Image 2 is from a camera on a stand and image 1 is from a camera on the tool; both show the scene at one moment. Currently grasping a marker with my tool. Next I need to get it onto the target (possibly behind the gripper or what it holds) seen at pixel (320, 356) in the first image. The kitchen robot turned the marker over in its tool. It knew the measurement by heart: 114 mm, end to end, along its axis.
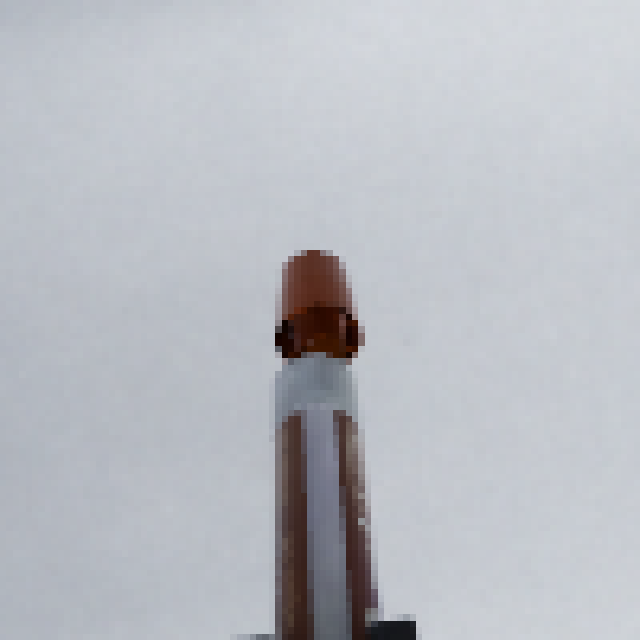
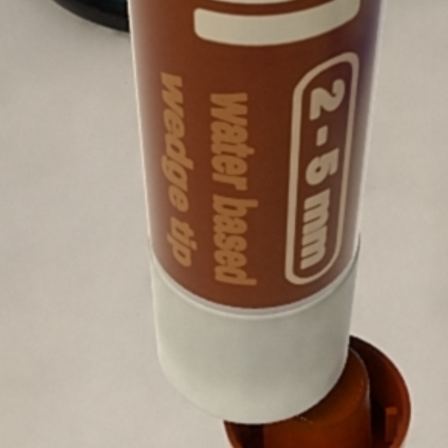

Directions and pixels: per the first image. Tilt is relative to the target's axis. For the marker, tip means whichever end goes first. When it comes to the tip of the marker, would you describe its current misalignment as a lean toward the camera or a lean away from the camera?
Away
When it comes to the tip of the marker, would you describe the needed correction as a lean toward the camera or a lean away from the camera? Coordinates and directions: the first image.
Toward
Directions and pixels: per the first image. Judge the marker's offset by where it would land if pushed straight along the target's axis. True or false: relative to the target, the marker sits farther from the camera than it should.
True
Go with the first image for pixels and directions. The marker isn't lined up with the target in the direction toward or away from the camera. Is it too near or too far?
Too far
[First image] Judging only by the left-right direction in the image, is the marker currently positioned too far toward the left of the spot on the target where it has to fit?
Yes
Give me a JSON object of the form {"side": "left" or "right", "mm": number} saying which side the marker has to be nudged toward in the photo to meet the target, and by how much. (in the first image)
{"side": "right", "mm": 1.8}
